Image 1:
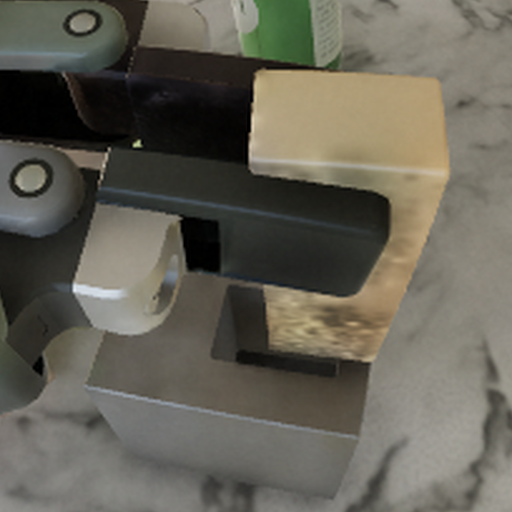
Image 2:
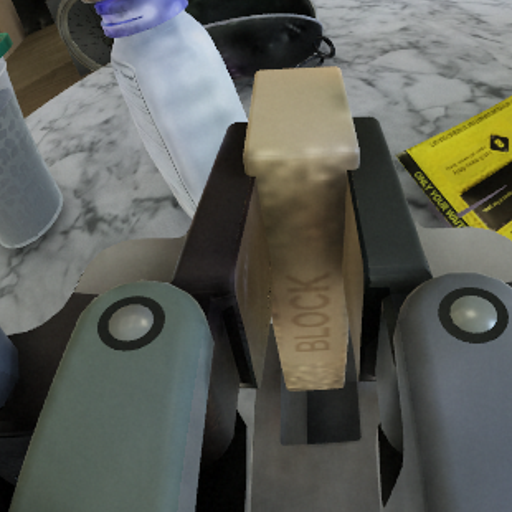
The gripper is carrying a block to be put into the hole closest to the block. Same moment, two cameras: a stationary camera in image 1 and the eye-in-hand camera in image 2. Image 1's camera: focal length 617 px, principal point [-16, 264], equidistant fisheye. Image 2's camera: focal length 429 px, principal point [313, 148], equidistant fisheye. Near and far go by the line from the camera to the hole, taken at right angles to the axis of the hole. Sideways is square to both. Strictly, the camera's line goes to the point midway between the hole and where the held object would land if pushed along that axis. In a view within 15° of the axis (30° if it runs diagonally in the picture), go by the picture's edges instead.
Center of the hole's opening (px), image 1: [280, 329]
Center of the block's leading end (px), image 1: [325, 325]
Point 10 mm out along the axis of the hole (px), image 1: [279, 307]
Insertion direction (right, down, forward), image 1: [0.41, 0.55, 0.73]
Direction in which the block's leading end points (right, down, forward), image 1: [0.44, 0.42, 0.80]
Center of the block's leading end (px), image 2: [313, 349]
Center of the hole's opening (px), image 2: [318, 390]
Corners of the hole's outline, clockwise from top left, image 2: [281, 343], [353, 336], [361, 440], [279, 445]
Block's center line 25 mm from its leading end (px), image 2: [310, 300]
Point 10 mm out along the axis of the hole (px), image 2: [311, 377]
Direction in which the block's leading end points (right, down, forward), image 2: [0.03, 0.81, 0.59]
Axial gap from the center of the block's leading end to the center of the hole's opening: 3.5 mm
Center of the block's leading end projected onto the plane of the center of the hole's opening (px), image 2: [315, 355]
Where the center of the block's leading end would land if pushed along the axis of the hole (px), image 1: [324, 333]

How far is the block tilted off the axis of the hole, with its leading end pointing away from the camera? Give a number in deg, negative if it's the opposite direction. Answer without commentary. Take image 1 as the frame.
9

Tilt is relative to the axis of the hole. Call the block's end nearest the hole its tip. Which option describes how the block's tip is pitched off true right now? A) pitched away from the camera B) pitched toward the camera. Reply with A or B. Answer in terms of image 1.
A

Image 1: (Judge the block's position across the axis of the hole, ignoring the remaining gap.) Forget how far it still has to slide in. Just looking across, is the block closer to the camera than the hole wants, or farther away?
closer

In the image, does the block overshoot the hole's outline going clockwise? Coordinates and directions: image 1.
No.

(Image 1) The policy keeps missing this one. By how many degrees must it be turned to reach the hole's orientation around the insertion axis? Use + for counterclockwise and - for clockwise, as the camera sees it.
-2°

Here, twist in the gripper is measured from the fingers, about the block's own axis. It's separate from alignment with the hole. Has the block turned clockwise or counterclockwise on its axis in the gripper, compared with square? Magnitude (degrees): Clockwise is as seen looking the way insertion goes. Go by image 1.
2° counterclockwise

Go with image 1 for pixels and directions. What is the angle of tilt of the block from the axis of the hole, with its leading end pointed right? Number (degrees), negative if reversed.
-1

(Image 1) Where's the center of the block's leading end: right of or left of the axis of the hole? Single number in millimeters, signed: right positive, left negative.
10.7

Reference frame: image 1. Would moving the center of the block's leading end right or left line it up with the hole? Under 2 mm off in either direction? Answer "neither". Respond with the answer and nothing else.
Left

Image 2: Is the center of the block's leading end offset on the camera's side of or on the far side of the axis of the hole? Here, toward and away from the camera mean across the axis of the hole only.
Far side

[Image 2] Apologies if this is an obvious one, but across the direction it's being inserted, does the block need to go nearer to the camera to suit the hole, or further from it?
nearer
